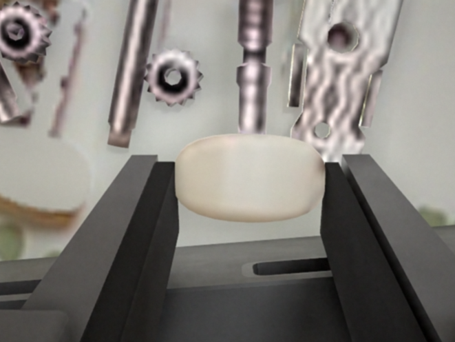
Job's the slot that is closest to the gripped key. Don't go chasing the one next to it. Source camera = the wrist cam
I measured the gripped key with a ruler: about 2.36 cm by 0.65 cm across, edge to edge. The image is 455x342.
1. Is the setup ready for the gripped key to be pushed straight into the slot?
No. Swing the gripped key's tail end 6° left, pivoting on its leading end. Shift the gripped key 12.8 mm right and 1.6 mm towards the camera. Then slide it straight in.
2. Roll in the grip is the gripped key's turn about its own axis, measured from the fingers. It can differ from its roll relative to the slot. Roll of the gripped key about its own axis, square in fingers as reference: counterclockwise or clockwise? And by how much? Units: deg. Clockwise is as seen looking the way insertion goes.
counterclockwise, 2°
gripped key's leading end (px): [247, 220]
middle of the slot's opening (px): [334, 263]
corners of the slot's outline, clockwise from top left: [252, 263], [409, 250], [427, 263], [253, 276]
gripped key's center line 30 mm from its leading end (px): [253, 24]
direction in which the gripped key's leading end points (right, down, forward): [-0.02, 0.99, 0.12]
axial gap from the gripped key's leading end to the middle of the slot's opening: 7.1 mm
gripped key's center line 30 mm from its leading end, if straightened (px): [231, 24]
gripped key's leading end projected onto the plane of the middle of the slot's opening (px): [251, 265]
